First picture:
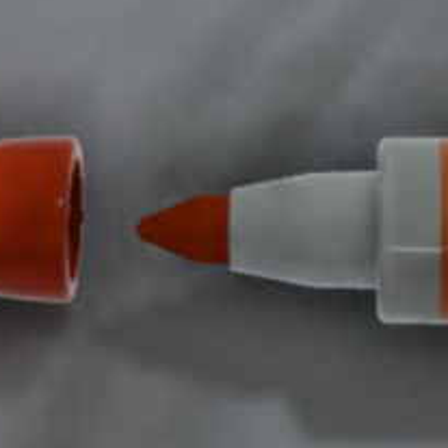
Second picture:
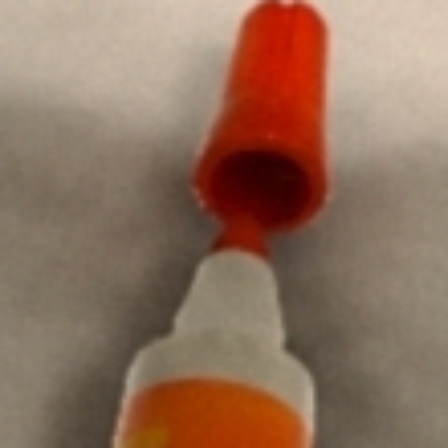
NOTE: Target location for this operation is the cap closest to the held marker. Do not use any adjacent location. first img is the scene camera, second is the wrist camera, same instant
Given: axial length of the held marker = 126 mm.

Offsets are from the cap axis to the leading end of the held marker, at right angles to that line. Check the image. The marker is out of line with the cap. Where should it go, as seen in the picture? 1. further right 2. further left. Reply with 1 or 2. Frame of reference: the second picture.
1
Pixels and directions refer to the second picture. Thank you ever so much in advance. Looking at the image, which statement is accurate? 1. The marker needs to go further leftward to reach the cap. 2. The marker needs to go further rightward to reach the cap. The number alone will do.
2
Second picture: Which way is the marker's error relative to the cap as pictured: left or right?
Left
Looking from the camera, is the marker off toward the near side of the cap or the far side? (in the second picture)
Near side
